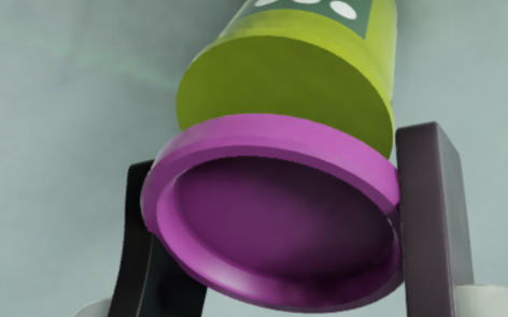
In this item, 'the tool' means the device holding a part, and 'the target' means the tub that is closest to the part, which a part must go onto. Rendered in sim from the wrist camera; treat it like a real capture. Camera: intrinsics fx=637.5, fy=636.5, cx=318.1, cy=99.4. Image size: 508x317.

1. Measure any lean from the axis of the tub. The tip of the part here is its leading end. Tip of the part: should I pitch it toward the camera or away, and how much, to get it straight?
Away, 4°
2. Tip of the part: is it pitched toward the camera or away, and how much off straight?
Toward, 4°
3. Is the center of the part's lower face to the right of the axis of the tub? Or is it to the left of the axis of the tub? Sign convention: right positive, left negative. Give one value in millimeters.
5.2
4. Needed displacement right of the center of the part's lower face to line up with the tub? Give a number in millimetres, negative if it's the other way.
-5.2
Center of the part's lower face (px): [284, 211]
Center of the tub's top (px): [282, 129]
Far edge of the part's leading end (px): [260, 280]
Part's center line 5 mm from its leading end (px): [279, 234]
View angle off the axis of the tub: 43°
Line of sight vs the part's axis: 54°
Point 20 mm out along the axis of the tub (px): [258, 198]
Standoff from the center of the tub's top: 21.9 mm
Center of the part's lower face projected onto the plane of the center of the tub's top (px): [306, 134]
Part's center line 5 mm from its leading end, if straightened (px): [278, 232]
